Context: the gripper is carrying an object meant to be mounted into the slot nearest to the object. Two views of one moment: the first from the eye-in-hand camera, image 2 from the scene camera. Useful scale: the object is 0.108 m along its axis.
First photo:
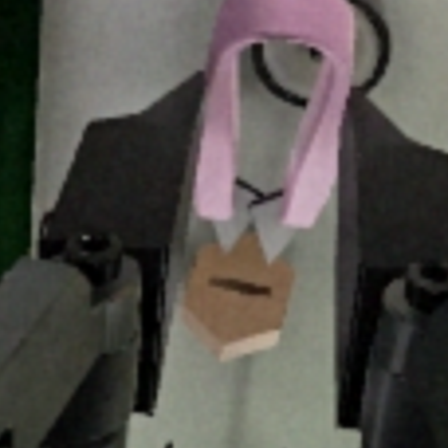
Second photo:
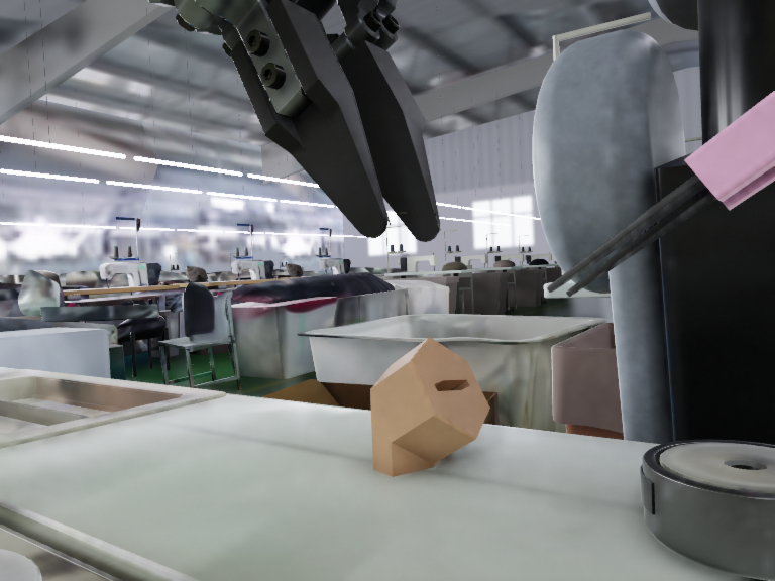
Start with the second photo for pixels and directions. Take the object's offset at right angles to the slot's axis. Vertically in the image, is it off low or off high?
High

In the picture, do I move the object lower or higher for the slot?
Move it lower in the picture.

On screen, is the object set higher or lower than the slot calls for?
higher

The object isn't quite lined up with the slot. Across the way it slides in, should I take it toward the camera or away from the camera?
toward

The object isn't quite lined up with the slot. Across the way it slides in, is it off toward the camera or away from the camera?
away
